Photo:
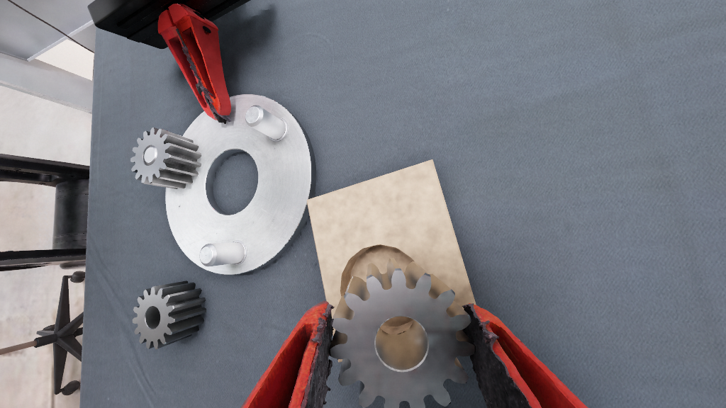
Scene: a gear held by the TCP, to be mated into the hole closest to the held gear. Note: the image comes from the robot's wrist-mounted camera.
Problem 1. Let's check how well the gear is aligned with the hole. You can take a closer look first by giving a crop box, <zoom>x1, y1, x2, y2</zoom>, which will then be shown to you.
<zoom>250, 128, 530, 408</zoom>
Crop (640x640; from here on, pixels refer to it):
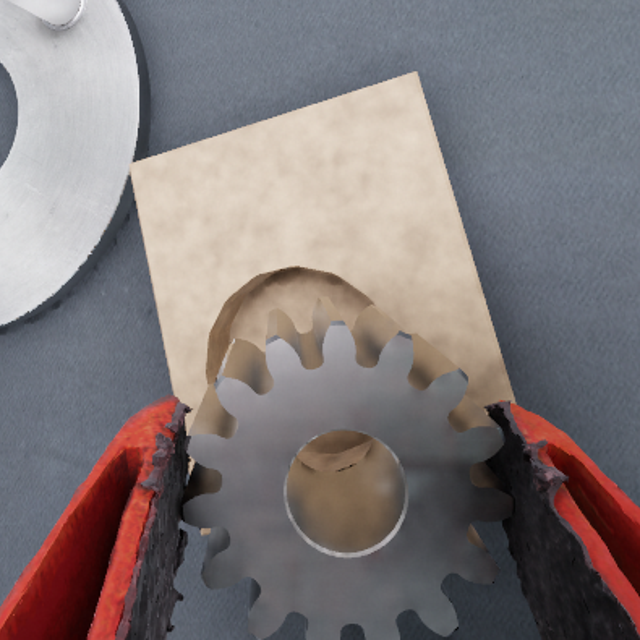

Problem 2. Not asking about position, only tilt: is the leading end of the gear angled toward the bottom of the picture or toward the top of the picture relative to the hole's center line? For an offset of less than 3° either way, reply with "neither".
neither

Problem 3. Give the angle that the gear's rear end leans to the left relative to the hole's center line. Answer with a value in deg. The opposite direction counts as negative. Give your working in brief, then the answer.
Leading end at (329, 425)
20 mm back along its center line: (341, 475)
If it were straight, that would be at (298, 466)
The difference has a component of 41.8 px to the right
At about 7.28 px/mm, that's 41.8 / 7.28 = 5.7 mm
Its rear end leans asin(5.7 / 20) = 17° that way, so its leading end points to the left
So: -17

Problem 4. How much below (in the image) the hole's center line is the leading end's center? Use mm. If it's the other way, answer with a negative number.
+3.3

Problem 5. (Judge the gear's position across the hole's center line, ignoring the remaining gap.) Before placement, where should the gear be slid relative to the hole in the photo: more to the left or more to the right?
It should be slid more to the left.

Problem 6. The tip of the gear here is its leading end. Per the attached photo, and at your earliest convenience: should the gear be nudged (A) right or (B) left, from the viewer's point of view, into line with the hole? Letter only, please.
B

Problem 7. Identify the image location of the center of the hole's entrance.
(298, 368)

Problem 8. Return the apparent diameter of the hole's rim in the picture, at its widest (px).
211

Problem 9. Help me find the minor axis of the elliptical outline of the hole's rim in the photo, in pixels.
191

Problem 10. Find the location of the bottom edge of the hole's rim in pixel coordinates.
(299, 475)

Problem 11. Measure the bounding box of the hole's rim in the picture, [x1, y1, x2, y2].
[206, 266, 400, 474]

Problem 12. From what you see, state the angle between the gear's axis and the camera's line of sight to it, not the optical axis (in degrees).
19

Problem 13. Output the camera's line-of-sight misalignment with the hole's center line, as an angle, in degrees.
19

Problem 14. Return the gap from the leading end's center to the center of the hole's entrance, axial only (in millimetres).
26.6

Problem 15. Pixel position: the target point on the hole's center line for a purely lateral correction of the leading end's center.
(259, 398)

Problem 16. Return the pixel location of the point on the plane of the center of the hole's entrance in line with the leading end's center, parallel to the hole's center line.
(355, 388)
